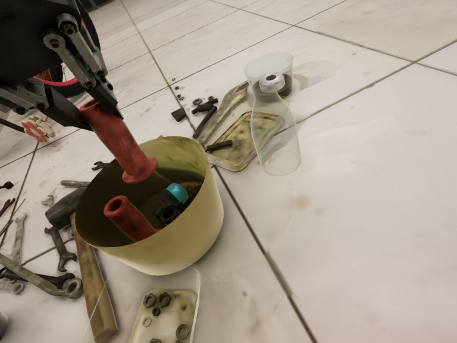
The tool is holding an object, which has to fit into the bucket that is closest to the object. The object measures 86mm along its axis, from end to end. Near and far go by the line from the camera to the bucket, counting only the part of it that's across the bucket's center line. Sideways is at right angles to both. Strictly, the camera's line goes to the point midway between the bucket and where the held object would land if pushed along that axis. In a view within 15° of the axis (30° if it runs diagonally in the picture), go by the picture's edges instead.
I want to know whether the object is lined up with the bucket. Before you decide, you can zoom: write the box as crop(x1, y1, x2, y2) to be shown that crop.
crop(0, 80, 250, 330)
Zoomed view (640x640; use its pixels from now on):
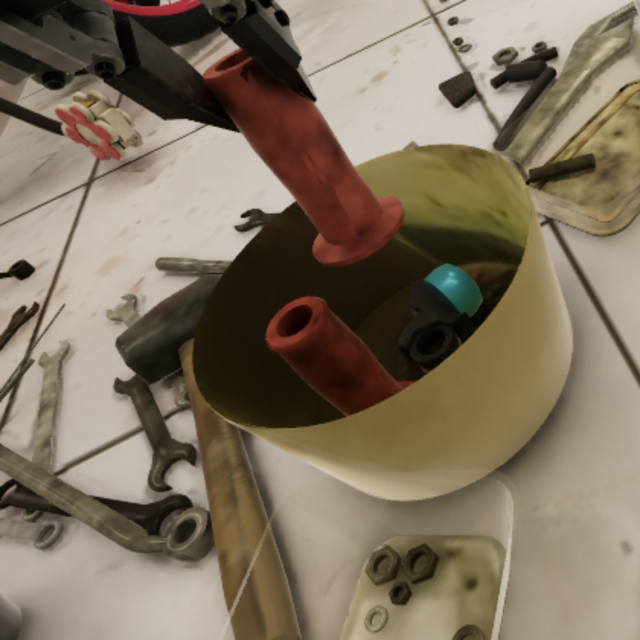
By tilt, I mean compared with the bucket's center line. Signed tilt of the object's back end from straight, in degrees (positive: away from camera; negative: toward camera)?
+5°
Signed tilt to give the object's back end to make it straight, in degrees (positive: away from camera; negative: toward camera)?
-5°
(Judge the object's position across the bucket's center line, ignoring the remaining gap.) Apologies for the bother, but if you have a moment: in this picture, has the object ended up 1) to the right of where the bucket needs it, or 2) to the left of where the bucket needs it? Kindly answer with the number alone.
1
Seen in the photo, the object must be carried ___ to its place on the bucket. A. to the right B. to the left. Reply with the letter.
B
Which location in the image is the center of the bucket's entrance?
(361, 263)
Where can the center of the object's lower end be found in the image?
(361, 232)
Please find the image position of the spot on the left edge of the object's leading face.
(318, 261)
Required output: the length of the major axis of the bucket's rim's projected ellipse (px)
380 px
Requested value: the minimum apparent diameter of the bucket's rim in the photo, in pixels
214 px
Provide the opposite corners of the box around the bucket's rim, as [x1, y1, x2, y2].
[196, 146, 530, 428]
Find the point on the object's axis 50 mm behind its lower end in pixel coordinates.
(294, 139)
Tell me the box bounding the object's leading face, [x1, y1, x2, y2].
[317, 201, 404, 267]
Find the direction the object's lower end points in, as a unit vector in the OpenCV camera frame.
[0.33, 0.73, 0.60]
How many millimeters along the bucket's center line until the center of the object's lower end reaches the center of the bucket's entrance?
14 mm
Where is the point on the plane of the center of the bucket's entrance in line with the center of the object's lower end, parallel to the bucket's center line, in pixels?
(377, 253)
